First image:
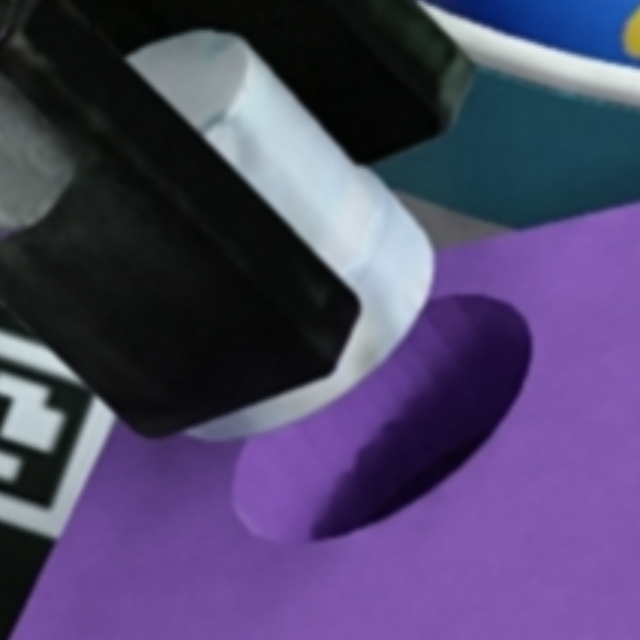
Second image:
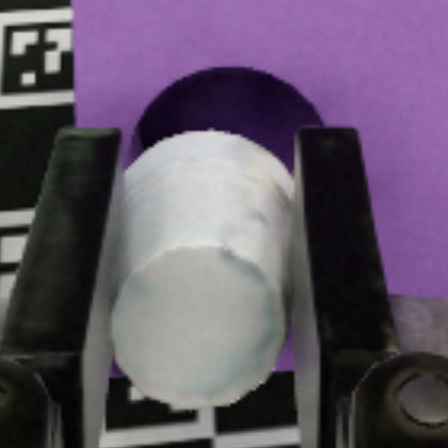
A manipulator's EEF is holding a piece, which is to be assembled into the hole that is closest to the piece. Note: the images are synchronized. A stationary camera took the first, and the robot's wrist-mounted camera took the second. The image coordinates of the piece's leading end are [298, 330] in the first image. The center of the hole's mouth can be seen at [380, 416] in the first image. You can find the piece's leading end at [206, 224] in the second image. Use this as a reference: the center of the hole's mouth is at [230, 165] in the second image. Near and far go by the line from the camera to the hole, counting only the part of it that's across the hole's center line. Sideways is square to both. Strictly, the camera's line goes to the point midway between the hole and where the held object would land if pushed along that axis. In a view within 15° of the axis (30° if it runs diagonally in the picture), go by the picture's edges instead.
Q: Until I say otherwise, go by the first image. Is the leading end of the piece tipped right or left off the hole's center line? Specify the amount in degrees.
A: 1.4 deg left

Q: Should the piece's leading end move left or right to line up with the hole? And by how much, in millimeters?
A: 1.2 mm right

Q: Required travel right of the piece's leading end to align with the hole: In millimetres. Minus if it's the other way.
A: 1.2

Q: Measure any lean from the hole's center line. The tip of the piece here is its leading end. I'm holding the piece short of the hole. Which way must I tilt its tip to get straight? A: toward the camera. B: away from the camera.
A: A

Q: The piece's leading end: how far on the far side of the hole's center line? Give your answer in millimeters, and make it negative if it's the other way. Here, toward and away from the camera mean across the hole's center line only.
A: 4.9

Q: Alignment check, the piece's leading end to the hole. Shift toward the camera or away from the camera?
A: Toward

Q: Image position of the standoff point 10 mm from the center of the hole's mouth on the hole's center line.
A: [314, 327]

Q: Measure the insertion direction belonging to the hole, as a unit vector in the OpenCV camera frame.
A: [0.52, 0.69, 0.50]

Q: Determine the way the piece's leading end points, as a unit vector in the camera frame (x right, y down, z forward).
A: [0.48, 0.69, 0.53]

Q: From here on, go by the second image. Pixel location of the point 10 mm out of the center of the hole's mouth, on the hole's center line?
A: [228, 201]

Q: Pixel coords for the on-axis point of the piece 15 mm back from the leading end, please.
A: [201, 284]

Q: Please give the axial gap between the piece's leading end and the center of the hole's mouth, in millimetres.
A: 7.9

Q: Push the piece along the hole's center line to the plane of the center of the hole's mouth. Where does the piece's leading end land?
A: [208, 195]

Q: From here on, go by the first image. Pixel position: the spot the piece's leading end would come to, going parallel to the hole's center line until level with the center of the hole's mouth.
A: [350, 399]

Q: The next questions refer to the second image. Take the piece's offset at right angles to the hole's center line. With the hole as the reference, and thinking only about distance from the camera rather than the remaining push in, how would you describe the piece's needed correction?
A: Closer to the camera
